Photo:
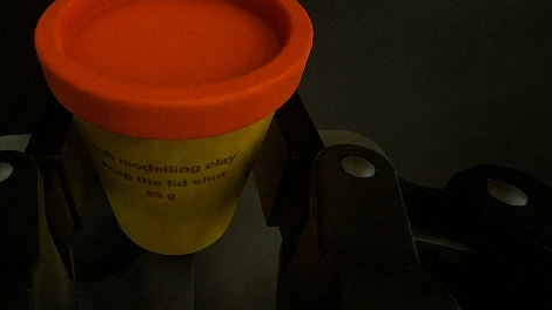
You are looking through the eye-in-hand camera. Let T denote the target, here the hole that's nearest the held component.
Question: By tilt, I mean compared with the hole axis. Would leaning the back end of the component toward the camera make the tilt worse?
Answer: No

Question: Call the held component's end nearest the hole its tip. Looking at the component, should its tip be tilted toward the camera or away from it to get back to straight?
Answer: away

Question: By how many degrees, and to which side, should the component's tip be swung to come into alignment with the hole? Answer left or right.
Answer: 3 degrees, right
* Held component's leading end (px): (173, 201)
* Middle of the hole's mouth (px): (92, 216)
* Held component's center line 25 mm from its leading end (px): (173, 139)
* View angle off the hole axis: 30 deg

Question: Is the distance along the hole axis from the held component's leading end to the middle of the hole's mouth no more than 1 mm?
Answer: No
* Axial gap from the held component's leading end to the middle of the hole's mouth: 0.0088 m
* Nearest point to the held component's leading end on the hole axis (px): (85, 204)
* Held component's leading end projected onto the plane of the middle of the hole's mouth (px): (174, 214)
